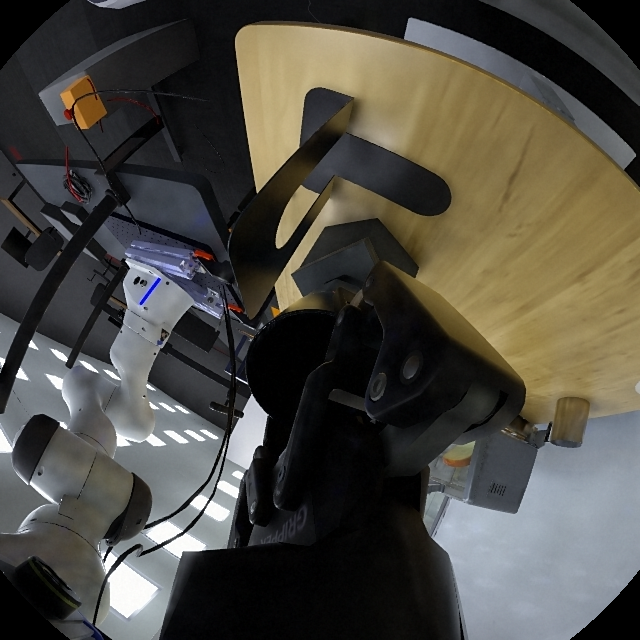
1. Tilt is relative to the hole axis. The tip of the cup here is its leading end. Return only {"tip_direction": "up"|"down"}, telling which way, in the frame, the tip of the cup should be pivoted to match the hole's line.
{"tip_direction": "up"}
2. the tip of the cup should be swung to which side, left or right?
right
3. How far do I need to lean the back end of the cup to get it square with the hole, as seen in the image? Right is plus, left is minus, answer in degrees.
-9.8°
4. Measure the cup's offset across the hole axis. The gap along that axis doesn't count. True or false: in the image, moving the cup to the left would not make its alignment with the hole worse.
False
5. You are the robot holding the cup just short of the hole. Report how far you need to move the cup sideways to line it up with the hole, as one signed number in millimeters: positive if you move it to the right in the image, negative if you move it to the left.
+4.4 mm
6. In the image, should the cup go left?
No
